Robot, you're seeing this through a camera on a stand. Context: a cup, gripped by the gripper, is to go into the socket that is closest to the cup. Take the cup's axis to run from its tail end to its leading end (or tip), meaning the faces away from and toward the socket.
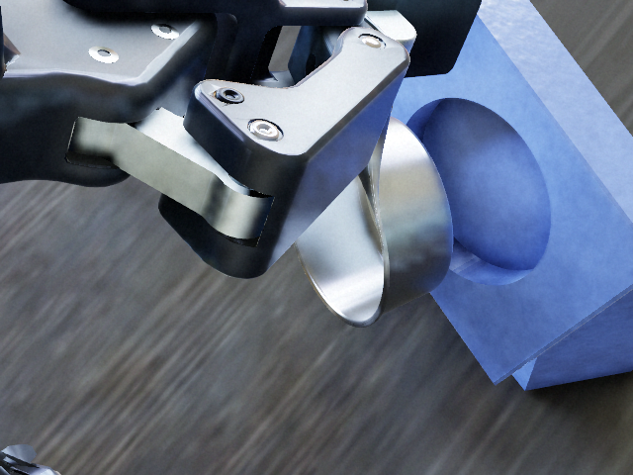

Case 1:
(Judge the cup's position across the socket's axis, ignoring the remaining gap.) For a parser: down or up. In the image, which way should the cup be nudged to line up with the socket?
down

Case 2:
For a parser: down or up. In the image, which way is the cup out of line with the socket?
up

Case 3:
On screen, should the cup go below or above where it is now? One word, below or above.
below

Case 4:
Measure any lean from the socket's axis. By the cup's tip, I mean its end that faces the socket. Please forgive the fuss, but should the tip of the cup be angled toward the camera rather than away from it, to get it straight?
No

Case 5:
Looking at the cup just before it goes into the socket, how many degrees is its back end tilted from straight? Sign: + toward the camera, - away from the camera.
-13.4°

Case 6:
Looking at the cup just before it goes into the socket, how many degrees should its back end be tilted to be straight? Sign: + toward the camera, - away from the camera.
+13.4°

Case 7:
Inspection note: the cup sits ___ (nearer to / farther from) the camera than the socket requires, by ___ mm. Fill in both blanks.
Farther from, 15.9 mm

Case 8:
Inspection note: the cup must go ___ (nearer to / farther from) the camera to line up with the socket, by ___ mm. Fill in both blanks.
Nearer to, 15.9 mm

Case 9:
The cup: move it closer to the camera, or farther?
Closer

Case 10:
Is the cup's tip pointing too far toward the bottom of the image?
Yes

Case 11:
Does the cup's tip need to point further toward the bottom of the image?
No
